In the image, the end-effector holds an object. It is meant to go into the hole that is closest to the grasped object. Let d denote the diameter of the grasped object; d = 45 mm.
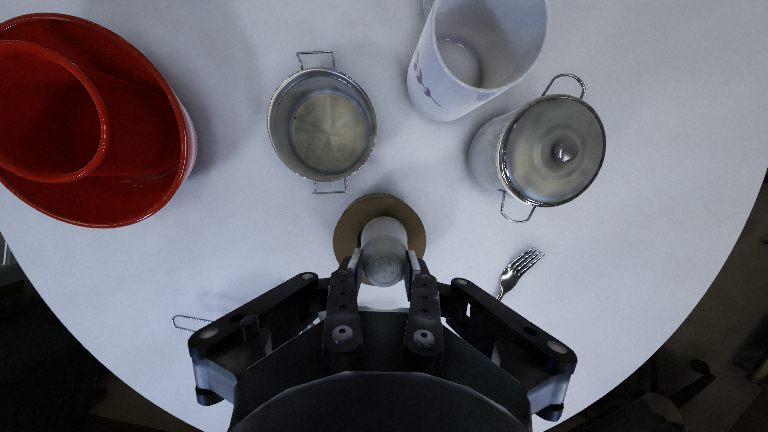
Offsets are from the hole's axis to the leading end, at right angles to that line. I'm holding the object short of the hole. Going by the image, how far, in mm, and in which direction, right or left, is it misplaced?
4.7 mm, right
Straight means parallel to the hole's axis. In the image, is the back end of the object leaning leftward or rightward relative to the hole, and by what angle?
Leftward, 3°
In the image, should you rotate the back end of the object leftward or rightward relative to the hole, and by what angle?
Rightward, 3°
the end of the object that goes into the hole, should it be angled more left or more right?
left
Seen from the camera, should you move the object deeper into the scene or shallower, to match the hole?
Deeper
